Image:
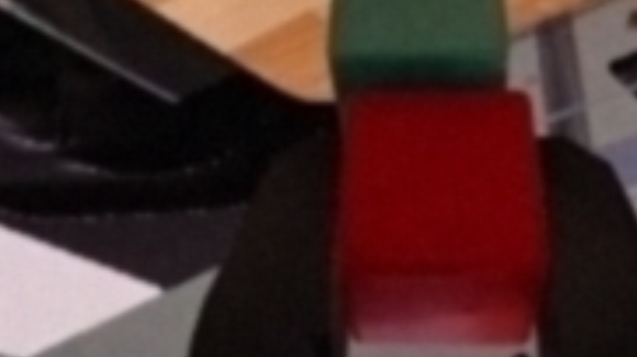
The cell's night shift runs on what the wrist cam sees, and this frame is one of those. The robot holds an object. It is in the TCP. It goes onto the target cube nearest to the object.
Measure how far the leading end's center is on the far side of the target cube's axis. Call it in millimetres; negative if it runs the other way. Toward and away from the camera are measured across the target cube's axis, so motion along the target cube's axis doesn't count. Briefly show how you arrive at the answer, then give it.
Leading end at (438, 136), target cube at (420, 107)
Gap along the axis ≈ 2.6 mm
Pushed straight on, it lands at (438, 122)
Its miss has a component of 15.4 px to the far side
Scale that way ≈ 3.06 px/mm
Offset = 15.4 / 3.06 = 5.0 mm
Answer: 5.0
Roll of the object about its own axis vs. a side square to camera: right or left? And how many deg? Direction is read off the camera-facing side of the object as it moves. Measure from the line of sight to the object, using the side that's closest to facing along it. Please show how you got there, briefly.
Across its leading end, its midline runs from (354, 136) to (523, 135)
Square to the camera, that would run from (354, 136) to (523, 135)
So it's rolled about 0°
Answer: 0°
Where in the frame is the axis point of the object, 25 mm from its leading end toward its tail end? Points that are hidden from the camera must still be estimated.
(441, 283)
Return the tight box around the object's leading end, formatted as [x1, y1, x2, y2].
[347, 86, 529, 179]
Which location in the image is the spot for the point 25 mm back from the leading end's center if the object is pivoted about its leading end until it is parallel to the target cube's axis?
(441, 285)
